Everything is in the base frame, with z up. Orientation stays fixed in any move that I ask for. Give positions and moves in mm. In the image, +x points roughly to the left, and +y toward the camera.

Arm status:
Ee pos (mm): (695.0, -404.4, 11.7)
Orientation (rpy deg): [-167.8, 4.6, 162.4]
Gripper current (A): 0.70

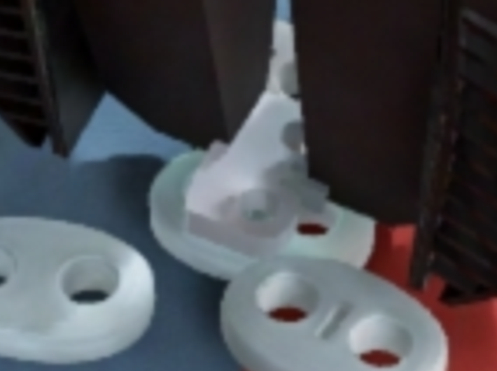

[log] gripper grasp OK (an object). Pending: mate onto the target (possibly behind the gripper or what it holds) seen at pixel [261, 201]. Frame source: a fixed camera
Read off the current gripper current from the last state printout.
0.70 A
